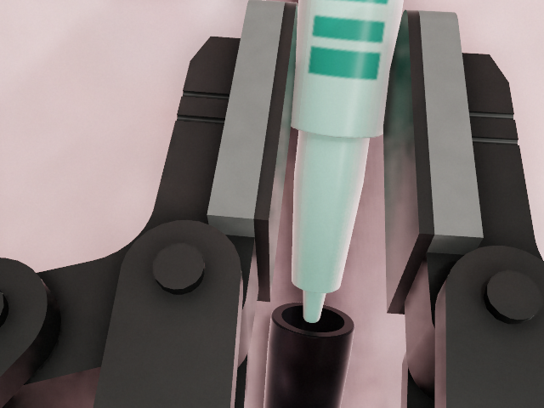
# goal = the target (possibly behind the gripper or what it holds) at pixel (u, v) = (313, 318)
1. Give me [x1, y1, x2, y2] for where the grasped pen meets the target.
[180, 140, 410, 370]
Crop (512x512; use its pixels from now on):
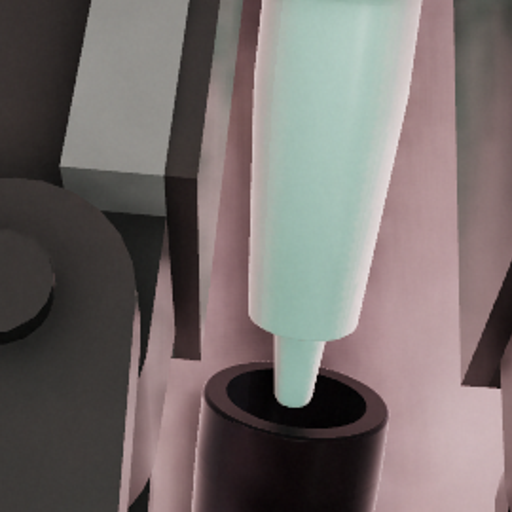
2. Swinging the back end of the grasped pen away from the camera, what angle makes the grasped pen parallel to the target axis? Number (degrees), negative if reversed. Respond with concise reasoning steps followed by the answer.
Leading end at [291, 402]
20 mm back along its center line: [319, 179]
If it were straight, that would be at [321, 173]
The difference has a component of 5.4 px nearer to the camera
At about 3.08 px/mm, that's 5.4 / 3.08 = 1.8 mm
Its back end leans asin(1.8 / 20) = 5° that way, so its leading end points further from the camera
Final answer: 5
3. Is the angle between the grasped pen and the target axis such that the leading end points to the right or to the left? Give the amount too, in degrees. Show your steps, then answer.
Leading end at [291, 402]
20 mm back along its center line: [319, 179]
If it were straight, that would be at [321, 173]
The difference has a component of 1.3 px to the left
At about 12.55 px/mm, that's 1.3 / 12.55 = 0.1 mm
Its back end leans asin(0.1 / 20) = 0° that way
Final answer: 0°
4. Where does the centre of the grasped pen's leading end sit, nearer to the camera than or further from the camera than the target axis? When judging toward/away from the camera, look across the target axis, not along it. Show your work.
Leading end at [291, 402], target at [296, 397]
Gap along the axis ≈ 0.8 mm
Pushed straight in, it lands at [290, 411]
Its miss has a component of 14.6 px nearer to the camera
Scale that way ≈ 4.8 px/mm
Offset = 14.6 / 4.8 = 3.0 mm
Final answer: Nearer
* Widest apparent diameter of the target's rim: 141 px
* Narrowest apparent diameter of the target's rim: 57 px
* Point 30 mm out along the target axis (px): [340, 55]
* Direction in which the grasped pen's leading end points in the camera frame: [-0.09, 0.94, 0.32]
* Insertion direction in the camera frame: [-0.11, 0.97, 0.23]
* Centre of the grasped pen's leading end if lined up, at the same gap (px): [297, 388]
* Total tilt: 5°
